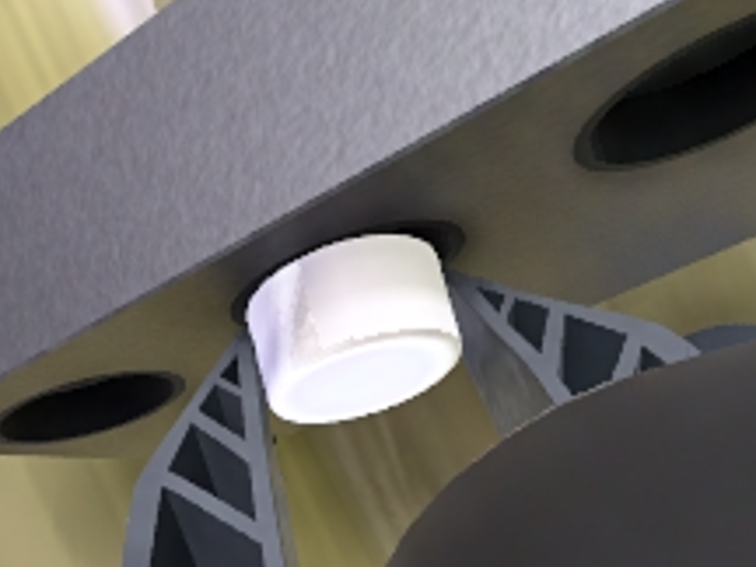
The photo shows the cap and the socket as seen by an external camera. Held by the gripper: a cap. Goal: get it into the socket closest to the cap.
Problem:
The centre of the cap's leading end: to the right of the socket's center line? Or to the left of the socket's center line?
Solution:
Left

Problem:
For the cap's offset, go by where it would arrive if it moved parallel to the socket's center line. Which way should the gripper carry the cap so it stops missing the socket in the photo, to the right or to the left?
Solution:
It should carry it to the right.

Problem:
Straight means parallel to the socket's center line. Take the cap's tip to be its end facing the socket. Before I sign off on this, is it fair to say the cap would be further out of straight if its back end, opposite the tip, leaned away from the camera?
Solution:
No

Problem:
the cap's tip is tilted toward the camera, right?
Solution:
no

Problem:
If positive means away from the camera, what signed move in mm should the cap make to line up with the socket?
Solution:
+3.2 mm

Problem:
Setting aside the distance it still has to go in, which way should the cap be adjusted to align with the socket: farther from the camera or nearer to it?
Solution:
Farther
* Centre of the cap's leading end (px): (340, 288)
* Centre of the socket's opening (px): (346, 280)
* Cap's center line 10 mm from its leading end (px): (358, 355)
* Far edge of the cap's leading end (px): (351, 327)
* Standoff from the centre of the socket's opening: 1.9 mm
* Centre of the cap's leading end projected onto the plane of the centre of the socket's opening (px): (337, 275)
